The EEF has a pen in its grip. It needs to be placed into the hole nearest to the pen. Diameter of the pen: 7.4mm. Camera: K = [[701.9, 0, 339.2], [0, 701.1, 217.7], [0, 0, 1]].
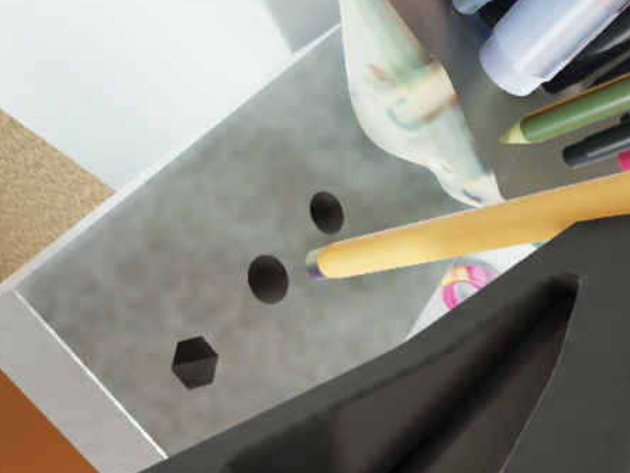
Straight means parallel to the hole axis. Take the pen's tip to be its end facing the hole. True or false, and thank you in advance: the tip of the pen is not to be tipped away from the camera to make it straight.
True

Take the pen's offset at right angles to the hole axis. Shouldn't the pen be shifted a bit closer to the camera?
No

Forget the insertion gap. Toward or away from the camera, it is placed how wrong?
Too much toward the camera

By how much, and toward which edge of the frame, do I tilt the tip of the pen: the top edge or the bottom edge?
3.6° toward the bottom edge
